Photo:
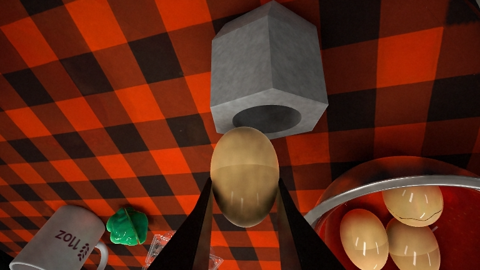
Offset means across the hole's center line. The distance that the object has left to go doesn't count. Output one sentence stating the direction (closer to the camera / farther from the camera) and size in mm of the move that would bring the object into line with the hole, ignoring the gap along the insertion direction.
Move it 7.9 mm closer to the camera.

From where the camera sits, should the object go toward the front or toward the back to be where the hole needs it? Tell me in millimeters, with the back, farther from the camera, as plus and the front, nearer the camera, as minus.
-7.9 mm

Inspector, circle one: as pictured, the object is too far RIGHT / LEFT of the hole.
Left
